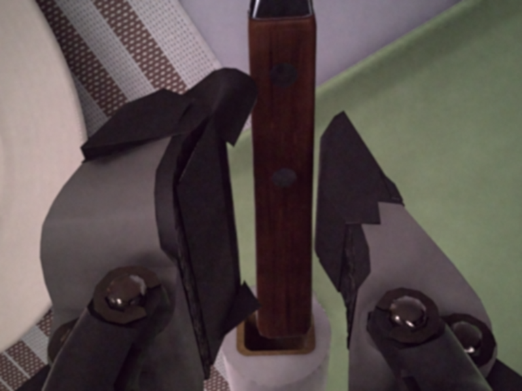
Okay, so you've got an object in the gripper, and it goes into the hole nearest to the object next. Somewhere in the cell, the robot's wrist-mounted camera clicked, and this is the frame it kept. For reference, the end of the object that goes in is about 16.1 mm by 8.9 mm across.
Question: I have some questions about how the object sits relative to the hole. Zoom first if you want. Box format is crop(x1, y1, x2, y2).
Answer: crop(190, 181, 400, 391)
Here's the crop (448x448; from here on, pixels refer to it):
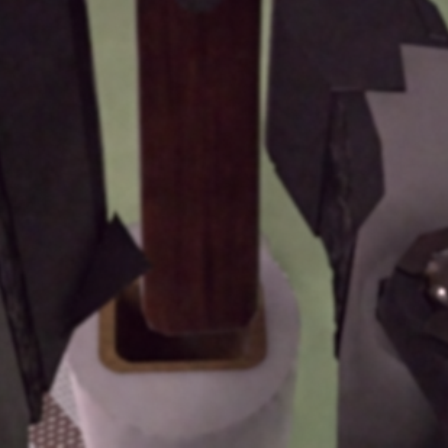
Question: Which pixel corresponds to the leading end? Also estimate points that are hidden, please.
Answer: (200, 311)
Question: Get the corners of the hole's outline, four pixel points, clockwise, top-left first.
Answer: (114, 284), (246, 280), (252, 360), (113, 364)
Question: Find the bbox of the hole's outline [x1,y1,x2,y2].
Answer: [113, 280, 252, 364]
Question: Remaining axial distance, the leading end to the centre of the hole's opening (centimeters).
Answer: 1.27 cm
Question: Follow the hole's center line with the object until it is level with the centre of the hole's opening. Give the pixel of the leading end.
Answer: (200, 352)
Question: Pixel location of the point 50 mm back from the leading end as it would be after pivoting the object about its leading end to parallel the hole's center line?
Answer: (195, 97)
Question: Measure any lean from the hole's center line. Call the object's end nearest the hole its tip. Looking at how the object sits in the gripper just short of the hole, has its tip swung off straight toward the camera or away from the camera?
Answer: Its tip has swung 8.3° toward the camera.
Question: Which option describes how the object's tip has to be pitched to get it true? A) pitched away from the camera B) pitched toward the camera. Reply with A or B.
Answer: A
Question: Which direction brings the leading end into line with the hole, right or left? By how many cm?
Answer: left, 0.27 cm
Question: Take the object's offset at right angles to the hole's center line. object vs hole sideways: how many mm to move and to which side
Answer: 2.7 mm, left
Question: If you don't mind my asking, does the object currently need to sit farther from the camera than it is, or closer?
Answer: farther
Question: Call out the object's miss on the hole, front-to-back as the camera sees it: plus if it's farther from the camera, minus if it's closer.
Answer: -5.1 mm
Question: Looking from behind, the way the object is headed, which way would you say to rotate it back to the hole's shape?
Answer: Clockwise.
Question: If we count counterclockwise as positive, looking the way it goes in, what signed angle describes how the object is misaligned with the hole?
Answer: 2.8°
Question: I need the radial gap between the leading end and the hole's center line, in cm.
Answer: 0.57 cm
